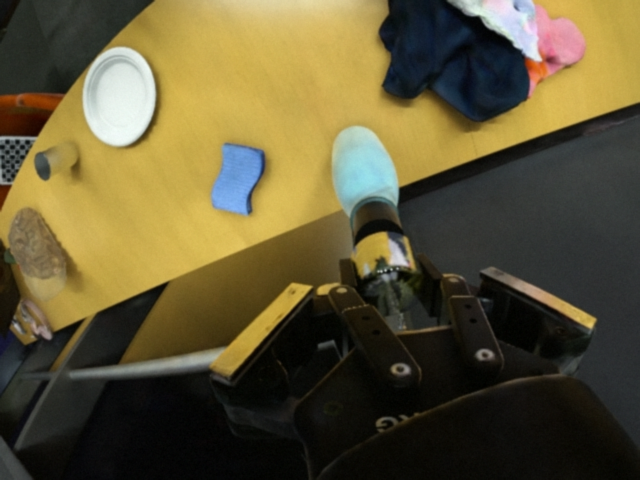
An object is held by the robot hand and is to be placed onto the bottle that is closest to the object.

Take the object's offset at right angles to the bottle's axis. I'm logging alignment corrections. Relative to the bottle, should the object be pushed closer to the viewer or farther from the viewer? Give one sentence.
It should be pushed farther from the viewer.

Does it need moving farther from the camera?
Yes.

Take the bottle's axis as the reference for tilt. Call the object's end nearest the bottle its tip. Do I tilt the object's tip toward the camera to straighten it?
No.

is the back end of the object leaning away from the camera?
yes

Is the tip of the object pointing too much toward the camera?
Yes
